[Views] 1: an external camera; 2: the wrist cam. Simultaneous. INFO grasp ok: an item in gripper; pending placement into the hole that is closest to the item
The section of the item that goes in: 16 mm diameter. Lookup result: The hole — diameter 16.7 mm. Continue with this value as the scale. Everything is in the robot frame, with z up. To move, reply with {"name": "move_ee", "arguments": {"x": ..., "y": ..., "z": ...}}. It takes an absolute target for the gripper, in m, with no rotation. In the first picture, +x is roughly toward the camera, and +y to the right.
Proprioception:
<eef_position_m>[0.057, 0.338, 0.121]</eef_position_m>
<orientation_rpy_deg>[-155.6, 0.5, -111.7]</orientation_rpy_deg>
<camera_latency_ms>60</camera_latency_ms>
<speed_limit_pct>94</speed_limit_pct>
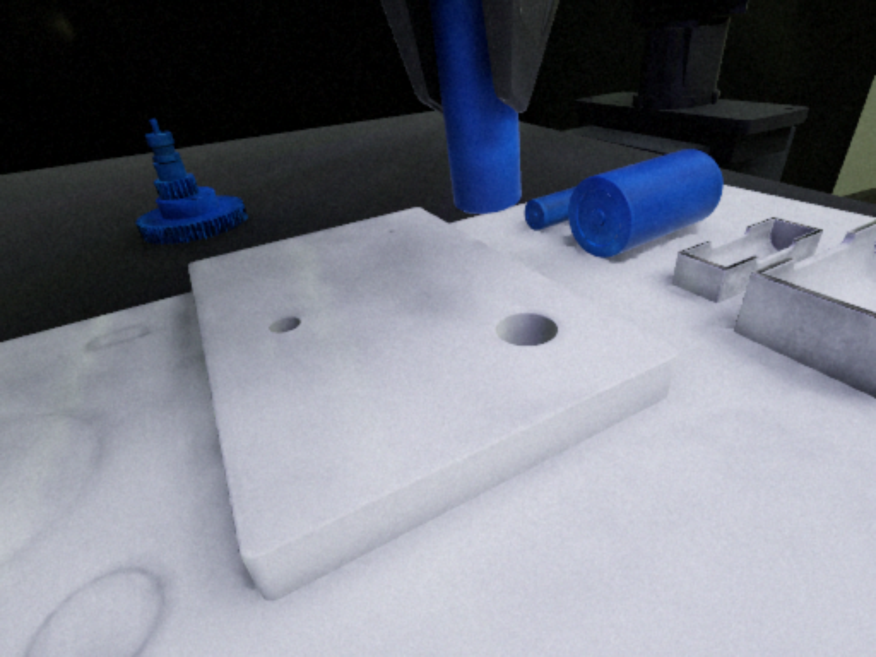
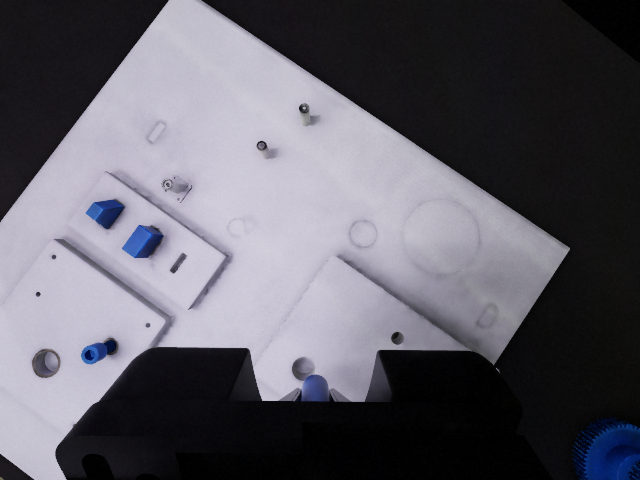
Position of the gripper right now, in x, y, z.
[0.057, 0.338, 0.121]
